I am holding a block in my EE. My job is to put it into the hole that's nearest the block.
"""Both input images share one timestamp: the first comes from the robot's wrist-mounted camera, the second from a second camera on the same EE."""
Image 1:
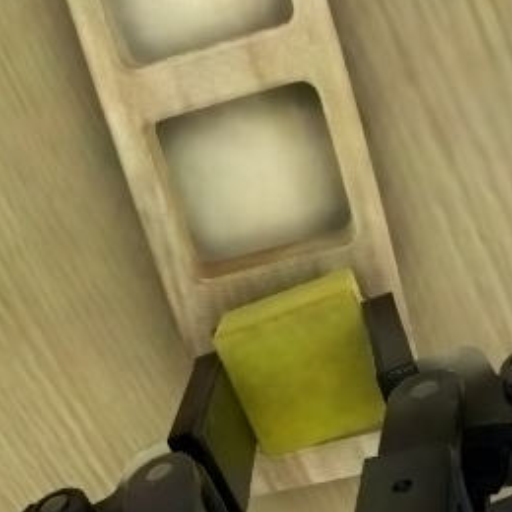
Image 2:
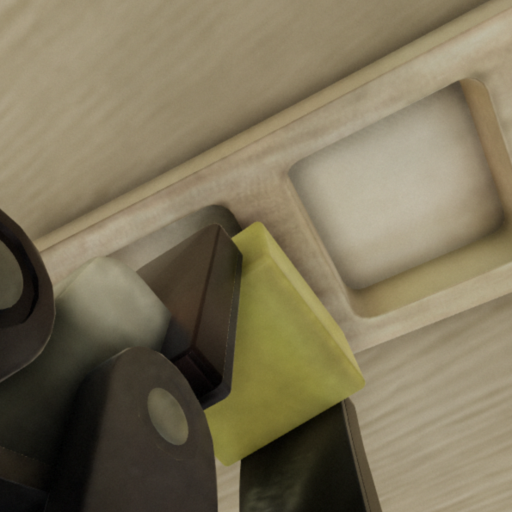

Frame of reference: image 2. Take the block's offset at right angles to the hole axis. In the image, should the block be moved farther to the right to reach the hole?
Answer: No

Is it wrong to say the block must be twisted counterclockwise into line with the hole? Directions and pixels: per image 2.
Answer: Yes

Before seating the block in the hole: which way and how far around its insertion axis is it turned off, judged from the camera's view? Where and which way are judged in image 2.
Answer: counterclockwise 7.4°

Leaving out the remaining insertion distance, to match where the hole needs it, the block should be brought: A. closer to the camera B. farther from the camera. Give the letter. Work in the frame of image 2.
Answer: B

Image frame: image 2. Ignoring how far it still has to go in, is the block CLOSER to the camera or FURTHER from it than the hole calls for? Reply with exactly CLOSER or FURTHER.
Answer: CLOSER

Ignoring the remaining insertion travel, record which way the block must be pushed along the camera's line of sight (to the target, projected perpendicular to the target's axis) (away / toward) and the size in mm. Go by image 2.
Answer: Away, 4 mm

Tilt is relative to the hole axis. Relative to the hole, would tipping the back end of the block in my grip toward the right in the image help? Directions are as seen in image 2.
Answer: No

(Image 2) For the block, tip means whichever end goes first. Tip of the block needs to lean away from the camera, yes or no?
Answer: No

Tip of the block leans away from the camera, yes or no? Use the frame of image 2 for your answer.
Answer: Yes
